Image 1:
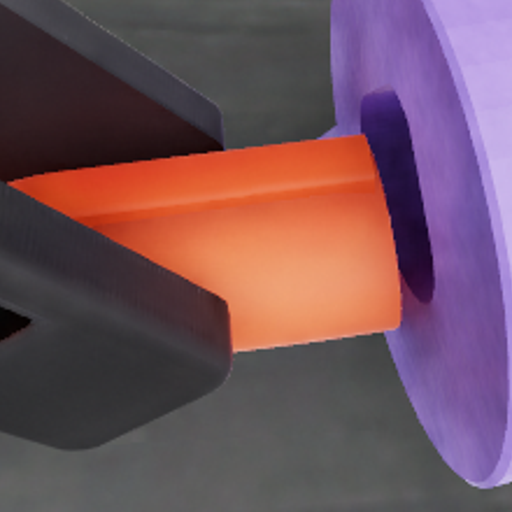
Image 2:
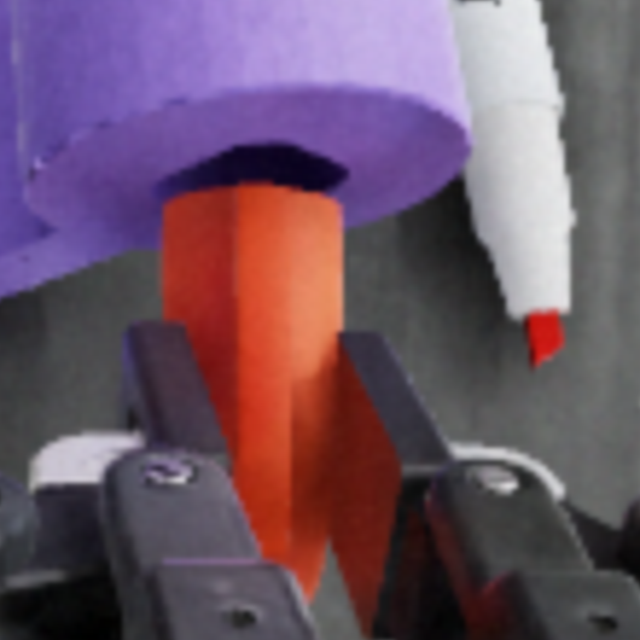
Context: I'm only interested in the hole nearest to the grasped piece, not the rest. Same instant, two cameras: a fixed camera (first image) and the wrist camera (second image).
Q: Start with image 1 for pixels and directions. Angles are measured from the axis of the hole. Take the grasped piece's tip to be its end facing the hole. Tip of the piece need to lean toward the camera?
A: No
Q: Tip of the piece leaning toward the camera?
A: Yes
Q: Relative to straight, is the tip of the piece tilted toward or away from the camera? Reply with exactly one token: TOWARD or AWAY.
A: TOWARD
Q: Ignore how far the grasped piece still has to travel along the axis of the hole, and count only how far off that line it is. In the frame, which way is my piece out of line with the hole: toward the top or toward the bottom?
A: bottom
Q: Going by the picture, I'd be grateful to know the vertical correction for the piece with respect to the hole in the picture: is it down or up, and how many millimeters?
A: Up, 3.3 mm
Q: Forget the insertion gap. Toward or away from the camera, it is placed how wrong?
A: Too far away from the camera
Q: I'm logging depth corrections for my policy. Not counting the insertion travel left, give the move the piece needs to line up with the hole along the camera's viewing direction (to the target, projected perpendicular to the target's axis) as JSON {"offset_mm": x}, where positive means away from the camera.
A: {"offset_mm": -3.4}
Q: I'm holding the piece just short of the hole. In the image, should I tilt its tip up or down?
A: Up
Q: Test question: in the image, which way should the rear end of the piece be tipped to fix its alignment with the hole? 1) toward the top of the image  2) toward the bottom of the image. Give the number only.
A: 2
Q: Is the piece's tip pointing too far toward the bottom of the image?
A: Yes
